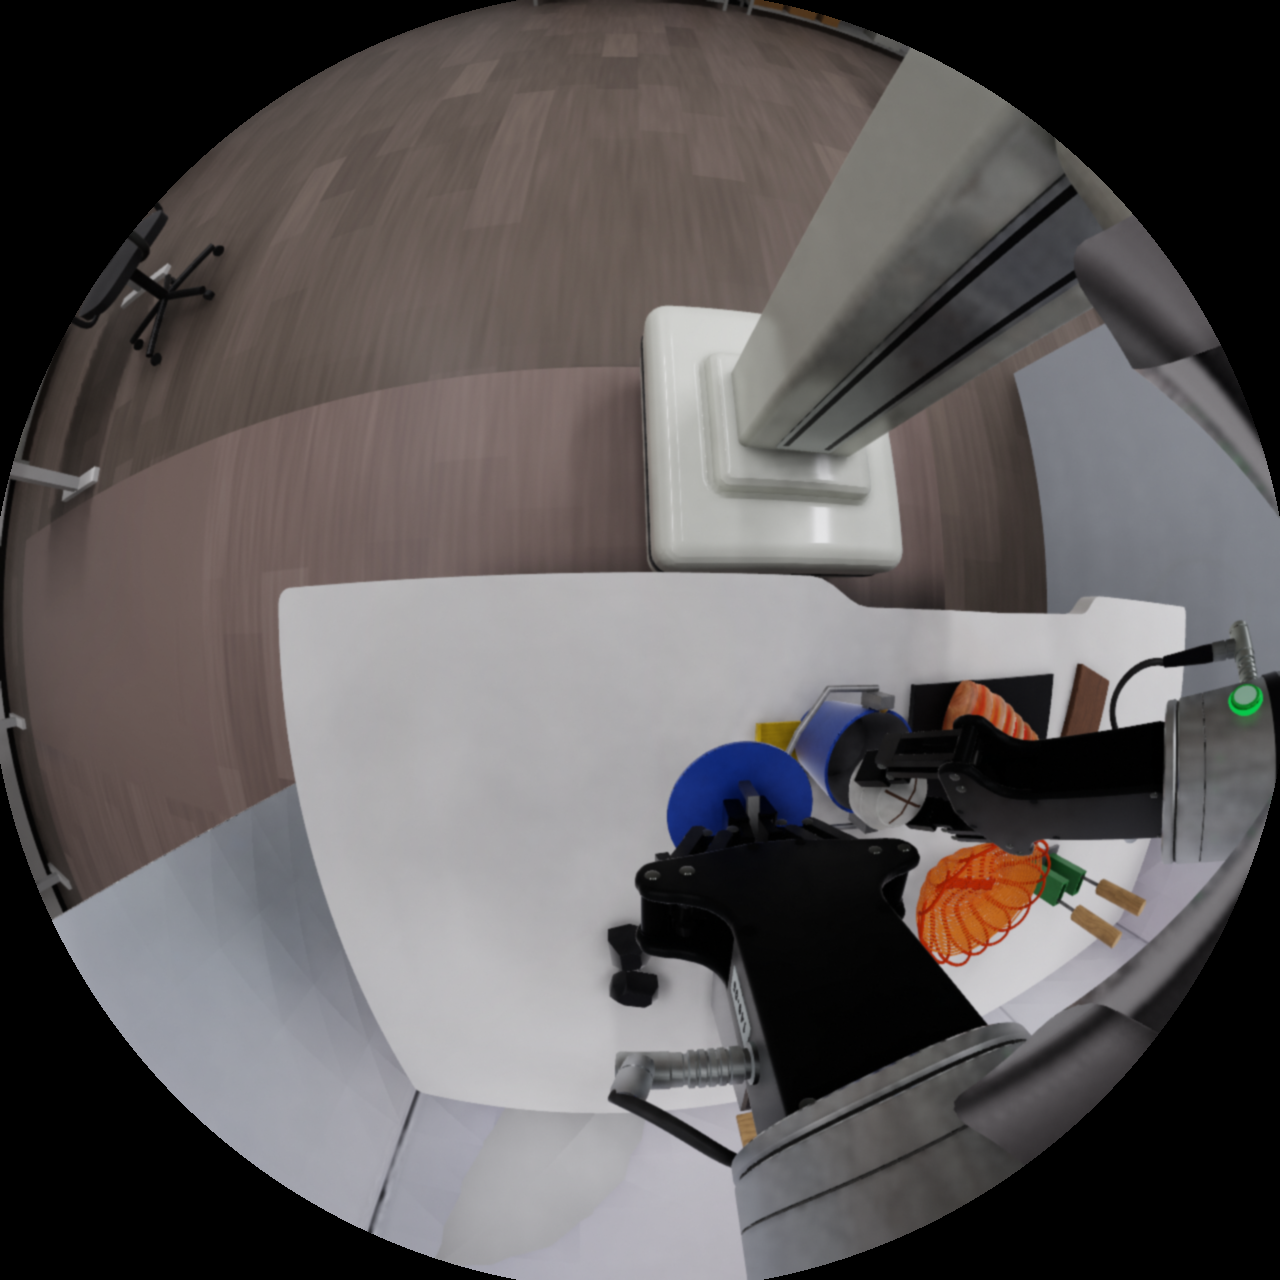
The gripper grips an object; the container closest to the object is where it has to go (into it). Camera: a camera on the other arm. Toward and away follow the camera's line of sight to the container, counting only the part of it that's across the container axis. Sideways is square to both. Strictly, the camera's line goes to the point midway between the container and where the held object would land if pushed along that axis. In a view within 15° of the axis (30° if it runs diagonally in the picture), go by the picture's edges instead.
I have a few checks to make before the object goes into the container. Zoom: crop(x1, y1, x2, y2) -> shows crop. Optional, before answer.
crop(750, 690, 950, 890)
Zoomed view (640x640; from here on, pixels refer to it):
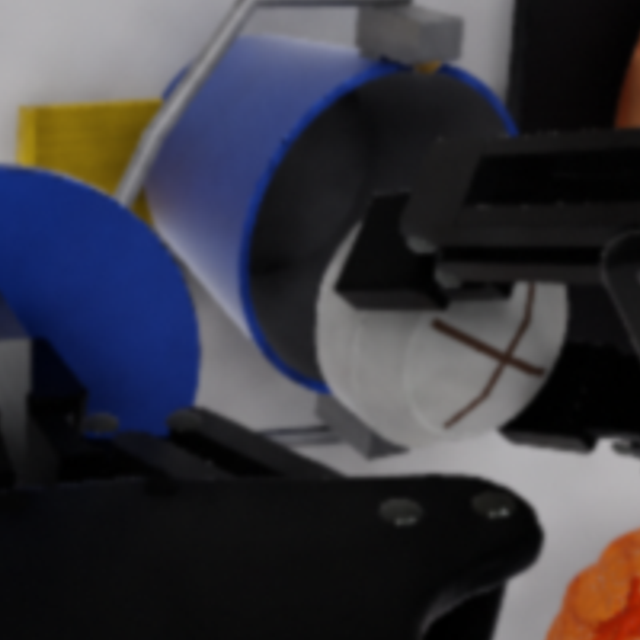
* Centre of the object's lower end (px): (401, 288)
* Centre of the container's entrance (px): (392, 233)
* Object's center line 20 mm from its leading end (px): (460, 328)
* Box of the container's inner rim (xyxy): [248, 71, 520, 386]
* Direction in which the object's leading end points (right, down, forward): [-0.06, -0.07, 1.00]
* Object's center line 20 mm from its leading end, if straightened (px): (461, 325)
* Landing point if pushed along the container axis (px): (374, 271)
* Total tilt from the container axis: 1°
